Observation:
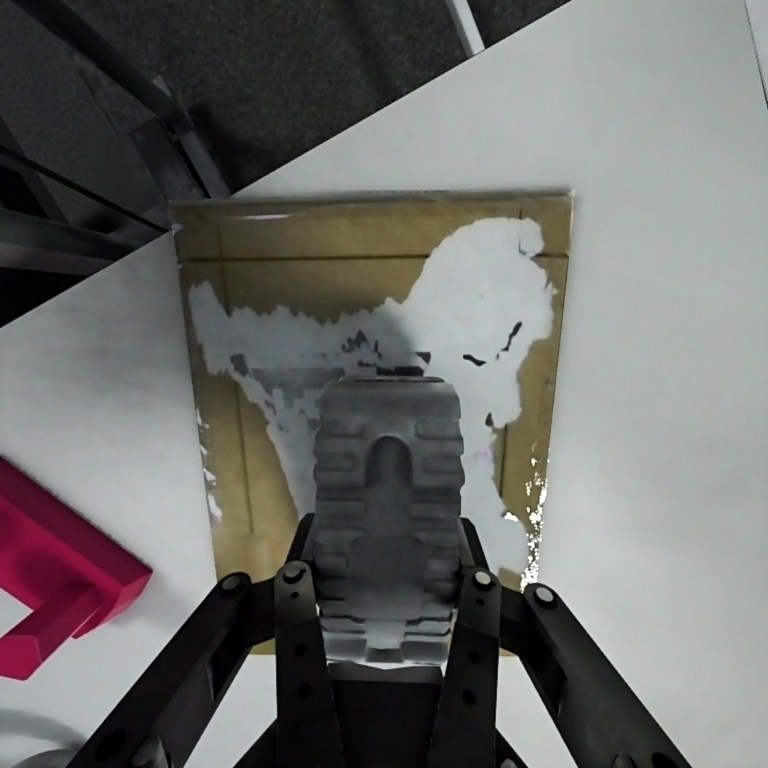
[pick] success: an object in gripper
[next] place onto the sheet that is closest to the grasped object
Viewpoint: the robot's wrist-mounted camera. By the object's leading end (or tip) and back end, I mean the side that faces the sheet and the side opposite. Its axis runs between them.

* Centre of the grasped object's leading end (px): (389, 498)
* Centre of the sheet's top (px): (371, 461)
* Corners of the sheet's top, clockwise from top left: (162, 194), (579, 187), (528, 661), (224, 655)
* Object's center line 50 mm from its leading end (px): (389, 577)
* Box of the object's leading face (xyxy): [336, 373, 448, 599]
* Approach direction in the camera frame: [0.02, -0.20, 0.98]
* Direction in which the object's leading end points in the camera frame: [0.02, -0.26, 0.96]
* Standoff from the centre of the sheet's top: 19.5 mm
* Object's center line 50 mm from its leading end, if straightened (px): (388, 570)
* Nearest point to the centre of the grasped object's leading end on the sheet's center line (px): (369, 477)
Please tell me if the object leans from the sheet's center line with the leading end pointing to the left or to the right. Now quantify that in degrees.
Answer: Left, 1°
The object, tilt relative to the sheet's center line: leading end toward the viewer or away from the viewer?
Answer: Toward
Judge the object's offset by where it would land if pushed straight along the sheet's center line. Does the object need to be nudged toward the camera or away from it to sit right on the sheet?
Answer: Toward it
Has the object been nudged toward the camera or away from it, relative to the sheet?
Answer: Away from it
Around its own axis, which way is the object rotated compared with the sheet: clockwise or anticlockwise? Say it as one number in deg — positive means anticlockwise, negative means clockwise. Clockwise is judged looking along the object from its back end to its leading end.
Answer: -1
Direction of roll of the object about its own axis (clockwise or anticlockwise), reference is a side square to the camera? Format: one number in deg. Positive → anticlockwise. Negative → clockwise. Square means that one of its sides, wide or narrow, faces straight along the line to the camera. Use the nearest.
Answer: -1
